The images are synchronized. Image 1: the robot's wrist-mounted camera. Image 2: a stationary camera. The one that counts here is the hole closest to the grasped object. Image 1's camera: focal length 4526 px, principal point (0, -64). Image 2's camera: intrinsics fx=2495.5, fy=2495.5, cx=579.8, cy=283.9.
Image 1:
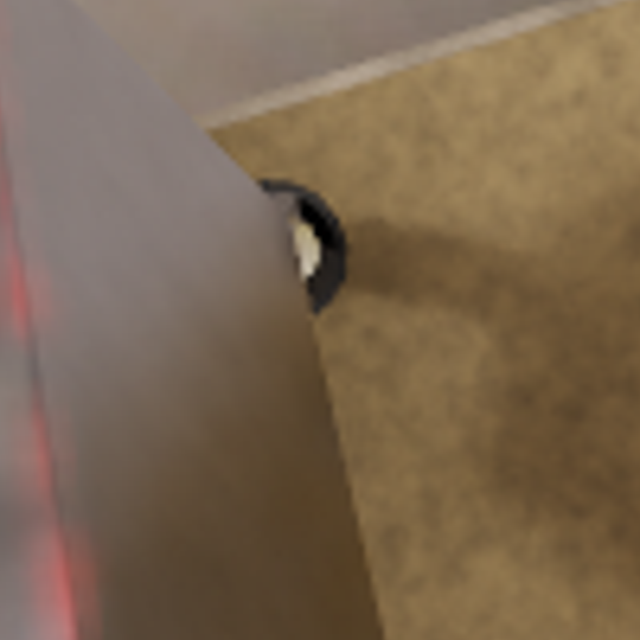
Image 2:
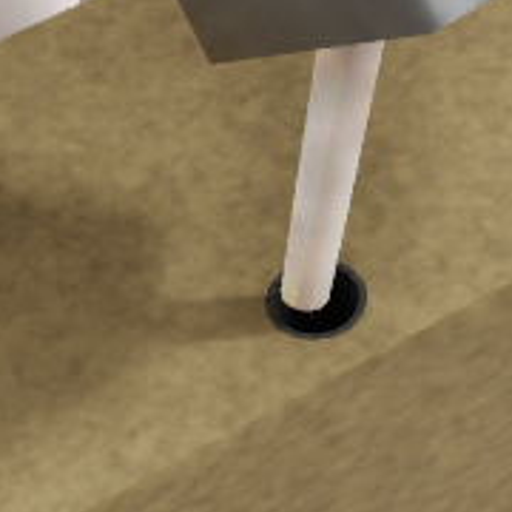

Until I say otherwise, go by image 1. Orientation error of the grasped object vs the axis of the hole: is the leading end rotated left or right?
Right
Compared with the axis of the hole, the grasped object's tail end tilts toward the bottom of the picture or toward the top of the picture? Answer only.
Down
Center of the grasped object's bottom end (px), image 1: (285, 249)
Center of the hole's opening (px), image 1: (273, 254)
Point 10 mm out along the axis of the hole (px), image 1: (240, 278)
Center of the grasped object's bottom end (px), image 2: (305, 294)
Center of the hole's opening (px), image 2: (316, 299)
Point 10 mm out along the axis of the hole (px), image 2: (304, 205)
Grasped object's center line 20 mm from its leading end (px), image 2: (344, 55)
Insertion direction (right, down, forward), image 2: [-0.01, 0.61, 0.79]
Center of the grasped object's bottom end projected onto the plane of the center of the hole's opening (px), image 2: (306, 306)
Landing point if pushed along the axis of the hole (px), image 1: (289, 246)
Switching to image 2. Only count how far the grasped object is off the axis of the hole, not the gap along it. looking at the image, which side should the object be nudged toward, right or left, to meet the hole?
right
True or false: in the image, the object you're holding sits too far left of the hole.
True
